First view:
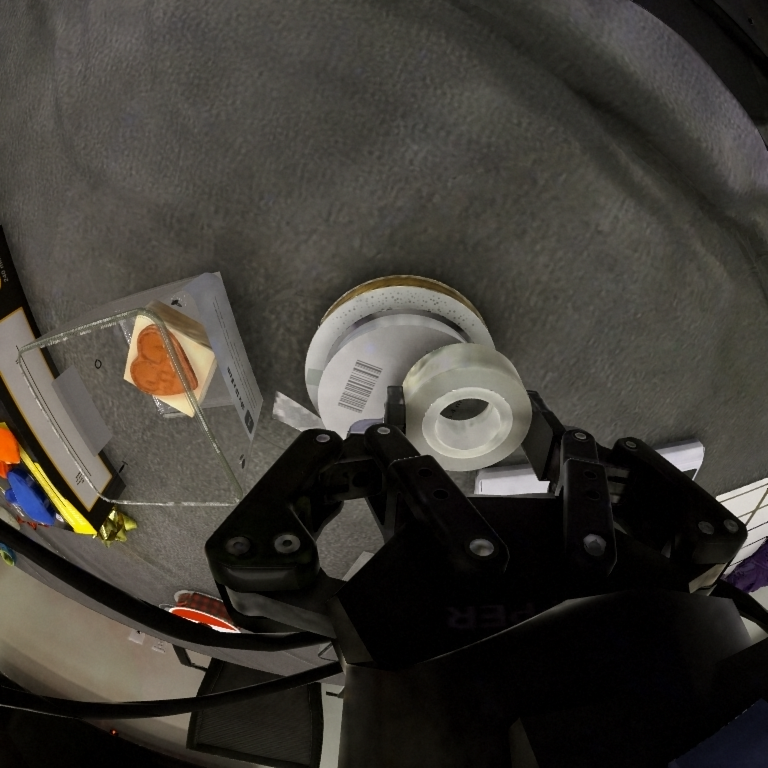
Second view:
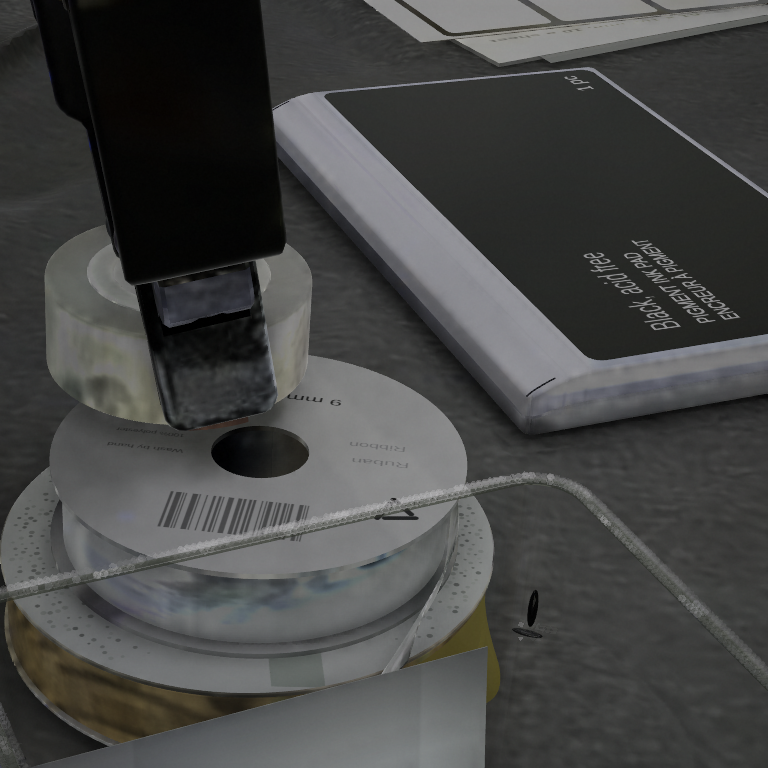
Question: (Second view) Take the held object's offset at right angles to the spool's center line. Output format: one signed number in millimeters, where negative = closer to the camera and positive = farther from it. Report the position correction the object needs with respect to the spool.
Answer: -20.1
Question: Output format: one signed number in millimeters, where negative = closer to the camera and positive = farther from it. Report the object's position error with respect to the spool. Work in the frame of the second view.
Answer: 20.1
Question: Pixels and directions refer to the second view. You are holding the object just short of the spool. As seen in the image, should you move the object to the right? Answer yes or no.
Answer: Yes
